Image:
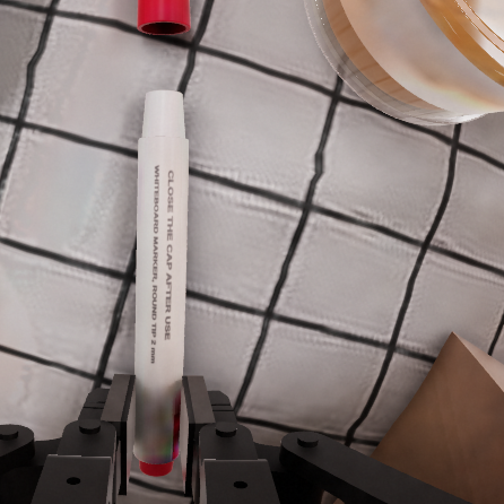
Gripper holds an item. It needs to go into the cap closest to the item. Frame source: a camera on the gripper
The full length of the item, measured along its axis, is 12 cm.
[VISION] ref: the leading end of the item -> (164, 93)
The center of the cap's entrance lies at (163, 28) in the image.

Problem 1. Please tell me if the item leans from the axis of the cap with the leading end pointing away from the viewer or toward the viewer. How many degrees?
5° away

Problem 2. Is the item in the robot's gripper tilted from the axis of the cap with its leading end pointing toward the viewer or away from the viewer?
Away
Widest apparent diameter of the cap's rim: 45 px
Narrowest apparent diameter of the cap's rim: 12 px
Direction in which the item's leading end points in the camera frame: [0.02, -1.00, -0.08]
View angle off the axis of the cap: 74°
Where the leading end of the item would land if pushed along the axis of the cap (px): (163, 30)

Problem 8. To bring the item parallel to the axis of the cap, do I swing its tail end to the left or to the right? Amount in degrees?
1° right

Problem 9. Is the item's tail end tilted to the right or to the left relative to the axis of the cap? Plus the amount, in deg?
1° left

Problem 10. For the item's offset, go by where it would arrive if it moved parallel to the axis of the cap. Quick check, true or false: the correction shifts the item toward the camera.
True
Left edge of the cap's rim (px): (141, 28)
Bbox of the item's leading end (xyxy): [145, 89, 182, 97]
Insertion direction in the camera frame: [0.00, -0.99, -0.16]
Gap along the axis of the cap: 20 mm
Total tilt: 5°
